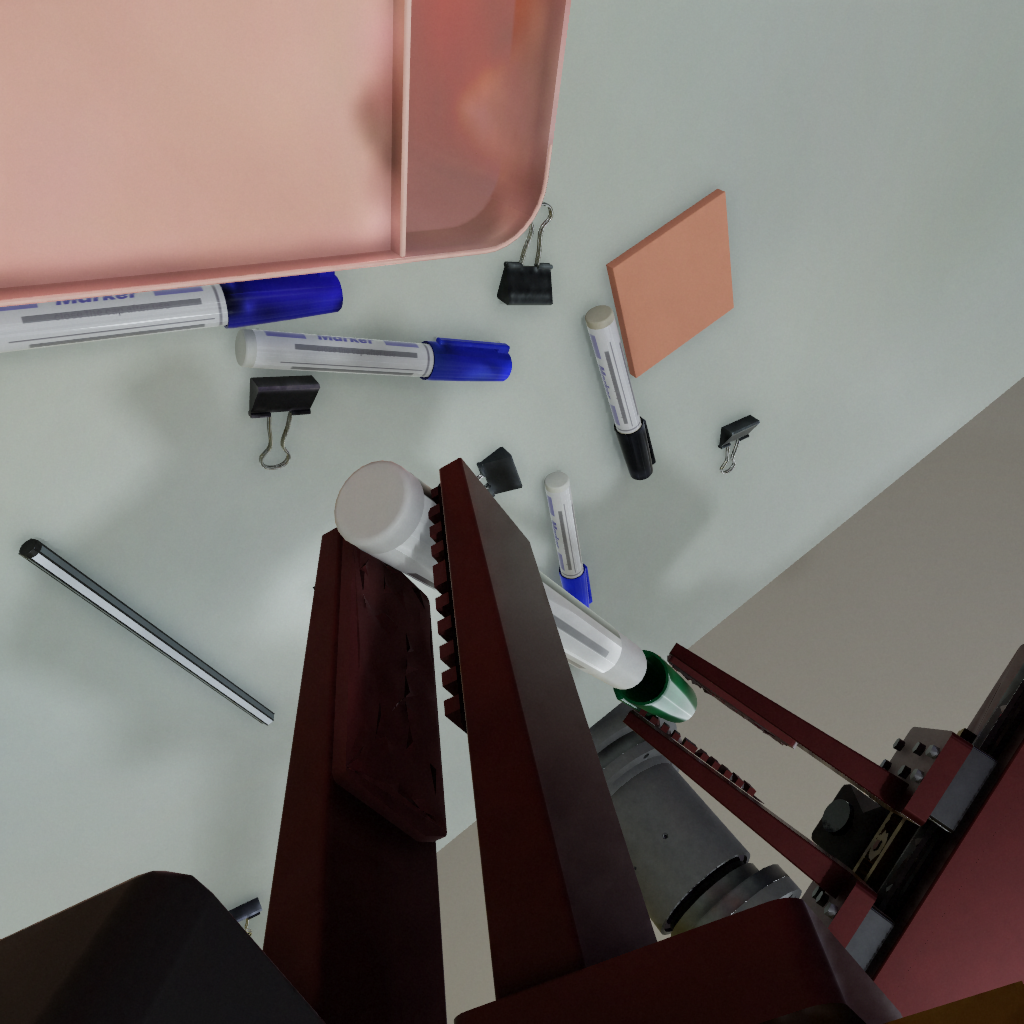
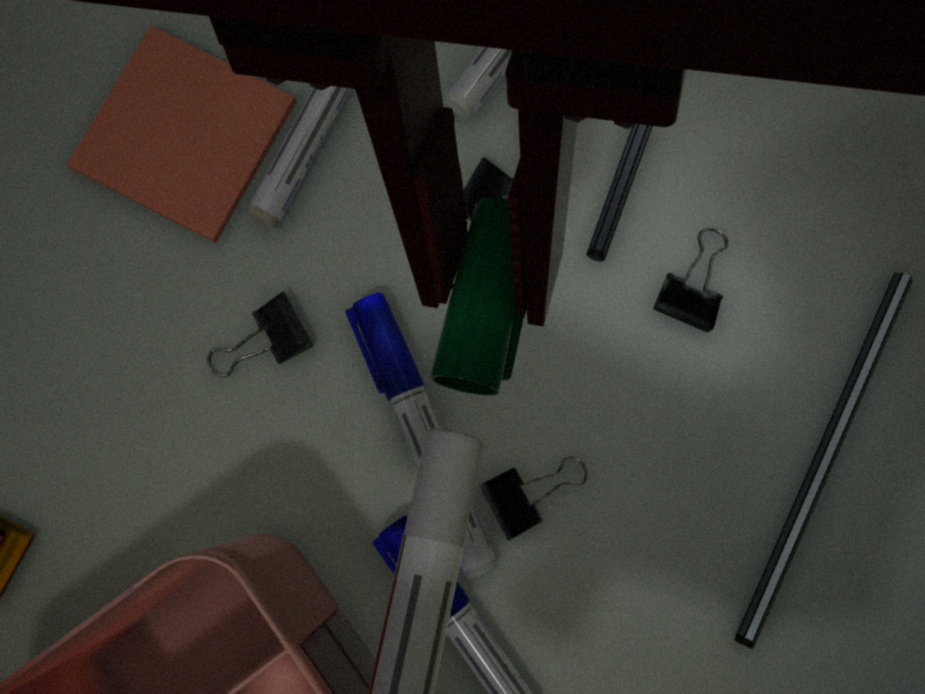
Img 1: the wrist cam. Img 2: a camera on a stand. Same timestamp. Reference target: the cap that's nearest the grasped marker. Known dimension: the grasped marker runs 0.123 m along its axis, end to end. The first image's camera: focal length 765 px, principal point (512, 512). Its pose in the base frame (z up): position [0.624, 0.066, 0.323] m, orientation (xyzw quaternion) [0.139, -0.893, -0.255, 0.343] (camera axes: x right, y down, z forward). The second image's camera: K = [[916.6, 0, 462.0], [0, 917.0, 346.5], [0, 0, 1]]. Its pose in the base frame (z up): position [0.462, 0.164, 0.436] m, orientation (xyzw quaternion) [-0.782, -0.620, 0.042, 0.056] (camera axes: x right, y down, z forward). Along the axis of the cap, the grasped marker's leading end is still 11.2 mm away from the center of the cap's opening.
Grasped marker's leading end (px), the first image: (624, 665)
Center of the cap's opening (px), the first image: (641, 677)
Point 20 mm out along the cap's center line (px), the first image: (620, 662)
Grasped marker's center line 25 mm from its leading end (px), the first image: (594, 646)
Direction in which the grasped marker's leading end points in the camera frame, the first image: [0.42, 0.36, 0.83]
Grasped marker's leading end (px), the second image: (455, 435)
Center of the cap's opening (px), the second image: (464, 385)
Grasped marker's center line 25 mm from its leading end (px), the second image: (432, 545)
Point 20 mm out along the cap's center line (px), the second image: (445, 472)
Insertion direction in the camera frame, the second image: [0.22, -0.95, 0.23]
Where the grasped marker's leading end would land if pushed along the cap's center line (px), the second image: (466, 387)
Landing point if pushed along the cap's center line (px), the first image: (635, 673)
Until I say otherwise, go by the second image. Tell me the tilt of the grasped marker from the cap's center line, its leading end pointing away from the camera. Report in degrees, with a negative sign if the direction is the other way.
+0.2
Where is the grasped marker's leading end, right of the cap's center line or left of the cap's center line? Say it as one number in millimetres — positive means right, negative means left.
+1
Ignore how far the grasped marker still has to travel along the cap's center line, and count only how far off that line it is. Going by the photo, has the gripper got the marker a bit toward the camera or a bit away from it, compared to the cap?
A bit away from the camera, 2 mm.
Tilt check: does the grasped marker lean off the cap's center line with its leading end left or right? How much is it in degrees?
0.7 deg left
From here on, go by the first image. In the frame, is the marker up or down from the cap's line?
It's up from the line in the frame.
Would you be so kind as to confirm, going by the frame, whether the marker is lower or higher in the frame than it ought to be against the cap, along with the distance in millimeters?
Higher, 1 mm
